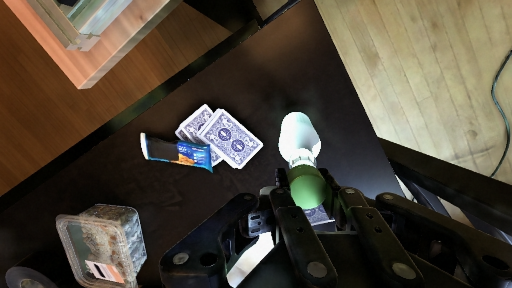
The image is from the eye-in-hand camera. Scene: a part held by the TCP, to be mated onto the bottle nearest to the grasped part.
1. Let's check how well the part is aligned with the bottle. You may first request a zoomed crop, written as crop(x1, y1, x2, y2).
crop(270, 120, 370, 220)
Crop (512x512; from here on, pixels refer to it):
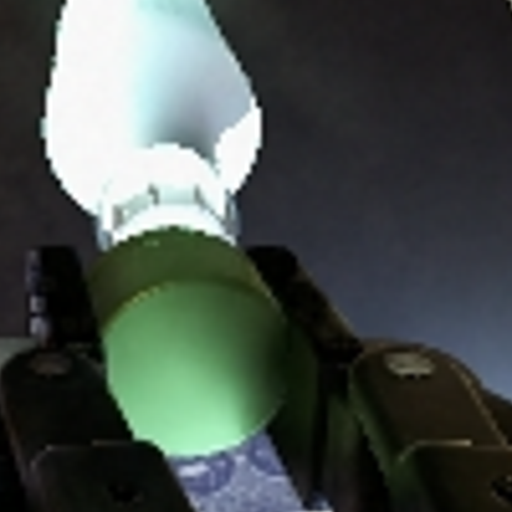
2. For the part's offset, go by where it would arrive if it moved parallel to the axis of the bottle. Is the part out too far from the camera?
No
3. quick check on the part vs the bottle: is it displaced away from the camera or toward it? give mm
toward the camera, 7.5 mm
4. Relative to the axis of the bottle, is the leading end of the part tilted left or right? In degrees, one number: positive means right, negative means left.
-6.5
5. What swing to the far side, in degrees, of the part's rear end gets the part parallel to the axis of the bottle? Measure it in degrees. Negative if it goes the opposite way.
1.3
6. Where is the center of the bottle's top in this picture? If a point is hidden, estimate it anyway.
(171, 259)
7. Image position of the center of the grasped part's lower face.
(169, 313)
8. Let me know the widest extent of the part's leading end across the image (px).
193
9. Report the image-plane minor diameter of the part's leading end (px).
171
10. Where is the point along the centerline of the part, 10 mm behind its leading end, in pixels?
(183, 347)
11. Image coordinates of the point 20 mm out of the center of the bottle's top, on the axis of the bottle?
(181, 317)
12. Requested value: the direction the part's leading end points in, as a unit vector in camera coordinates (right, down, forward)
[0.03, -0.29, 0.96]
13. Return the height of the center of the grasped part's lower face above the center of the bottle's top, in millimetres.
31.6
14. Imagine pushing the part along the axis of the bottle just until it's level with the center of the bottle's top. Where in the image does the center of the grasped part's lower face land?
(156, 222)
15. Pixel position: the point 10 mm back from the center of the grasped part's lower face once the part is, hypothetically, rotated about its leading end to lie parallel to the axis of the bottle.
(174, 350)
